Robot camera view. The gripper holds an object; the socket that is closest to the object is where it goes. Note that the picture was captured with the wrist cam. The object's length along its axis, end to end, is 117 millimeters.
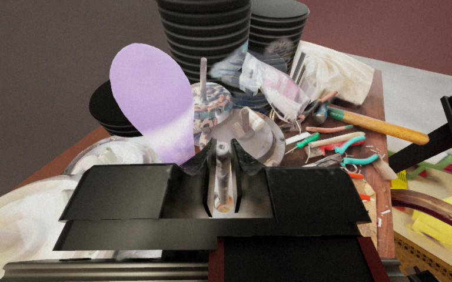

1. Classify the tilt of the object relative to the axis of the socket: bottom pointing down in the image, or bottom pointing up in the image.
Down

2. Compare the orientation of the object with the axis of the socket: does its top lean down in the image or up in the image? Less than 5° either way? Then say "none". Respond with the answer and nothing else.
Up

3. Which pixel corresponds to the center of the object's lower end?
[223, 200]

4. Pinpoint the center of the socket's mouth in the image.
[224, 202]

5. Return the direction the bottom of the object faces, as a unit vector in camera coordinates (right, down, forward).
[0.00, 0.68, 0.74]

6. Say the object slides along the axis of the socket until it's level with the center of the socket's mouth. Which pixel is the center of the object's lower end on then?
[223, 201]

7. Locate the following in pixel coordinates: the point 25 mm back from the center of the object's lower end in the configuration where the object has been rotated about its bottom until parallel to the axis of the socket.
[223, 194]
